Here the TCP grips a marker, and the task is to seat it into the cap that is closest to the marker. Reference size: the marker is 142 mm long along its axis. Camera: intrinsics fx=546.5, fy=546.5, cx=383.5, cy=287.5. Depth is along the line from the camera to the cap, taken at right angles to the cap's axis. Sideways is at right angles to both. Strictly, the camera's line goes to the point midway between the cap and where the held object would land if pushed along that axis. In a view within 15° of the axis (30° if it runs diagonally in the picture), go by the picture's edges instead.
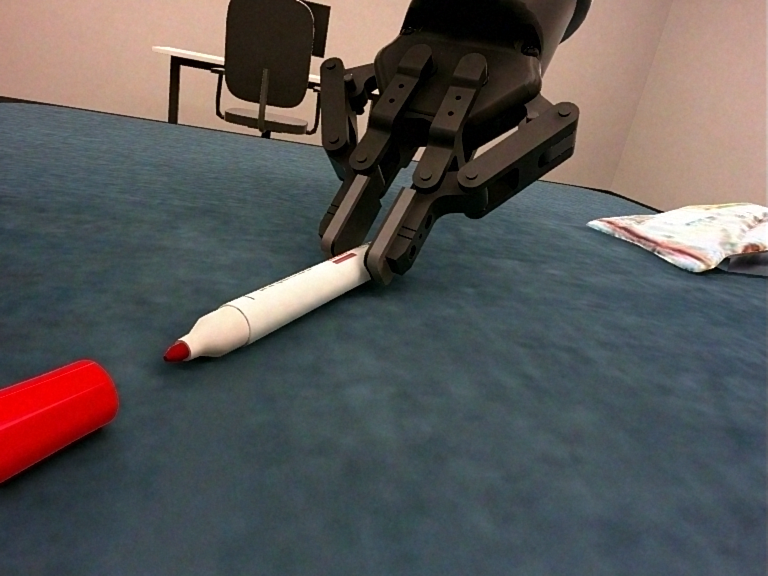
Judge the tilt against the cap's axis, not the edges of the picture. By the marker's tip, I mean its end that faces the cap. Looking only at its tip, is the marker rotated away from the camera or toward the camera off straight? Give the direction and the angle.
Away from the camera, 1.8°
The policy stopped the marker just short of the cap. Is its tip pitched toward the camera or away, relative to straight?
Its tip is pitched away from the camera.
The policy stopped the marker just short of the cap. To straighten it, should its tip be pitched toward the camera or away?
Its tip should be pitched toward the camera.
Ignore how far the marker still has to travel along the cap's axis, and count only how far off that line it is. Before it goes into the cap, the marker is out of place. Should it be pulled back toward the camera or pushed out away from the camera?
Pulled back
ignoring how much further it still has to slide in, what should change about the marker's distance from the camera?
make it closer
